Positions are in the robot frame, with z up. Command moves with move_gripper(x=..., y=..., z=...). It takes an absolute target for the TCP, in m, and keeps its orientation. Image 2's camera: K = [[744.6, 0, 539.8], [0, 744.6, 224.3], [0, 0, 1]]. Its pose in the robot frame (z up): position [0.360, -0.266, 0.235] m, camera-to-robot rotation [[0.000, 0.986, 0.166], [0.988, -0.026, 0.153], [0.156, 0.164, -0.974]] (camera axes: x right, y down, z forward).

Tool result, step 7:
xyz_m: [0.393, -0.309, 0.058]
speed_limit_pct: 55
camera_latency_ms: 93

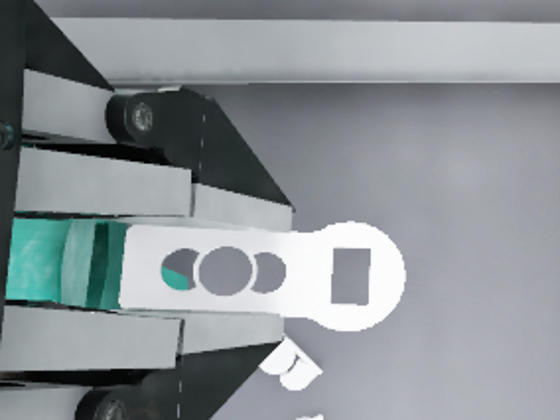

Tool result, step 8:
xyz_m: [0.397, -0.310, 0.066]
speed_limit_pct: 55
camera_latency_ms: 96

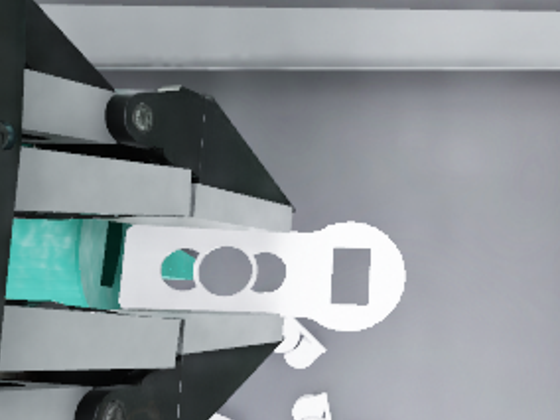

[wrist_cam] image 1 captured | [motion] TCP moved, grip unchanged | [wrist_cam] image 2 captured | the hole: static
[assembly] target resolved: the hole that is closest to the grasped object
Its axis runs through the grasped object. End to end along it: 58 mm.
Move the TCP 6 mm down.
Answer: move_gripper(x=0.397, y=-0.310, z=0.060)

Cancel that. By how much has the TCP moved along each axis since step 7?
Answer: [0.004, -0.001, 0.008]

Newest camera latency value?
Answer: 96 ms
